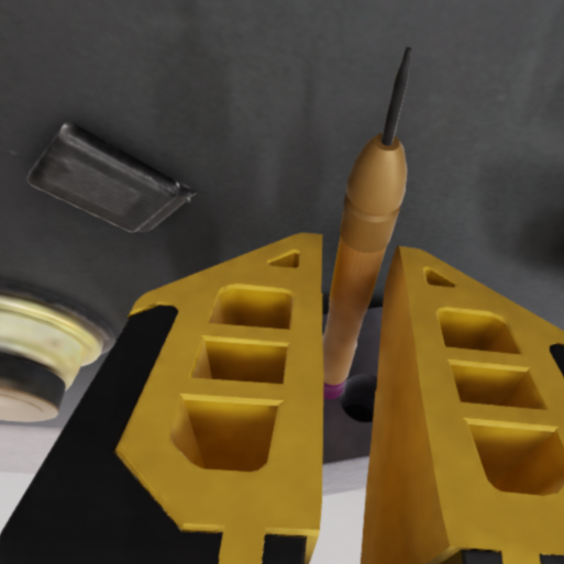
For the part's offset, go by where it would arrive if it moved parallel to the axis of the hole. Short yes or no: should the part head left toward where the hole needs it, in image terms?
No
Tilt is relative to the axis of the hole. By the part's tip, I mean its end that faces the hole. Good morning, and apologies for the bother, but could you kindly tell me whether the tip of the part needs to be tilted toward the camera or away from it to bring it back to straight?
Away
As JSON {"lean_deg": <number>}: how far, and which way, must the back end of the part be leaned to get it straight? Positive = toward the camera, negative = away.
{"lean_deg": 5}
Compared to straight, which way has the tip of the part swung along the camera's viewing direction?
Toward the camera
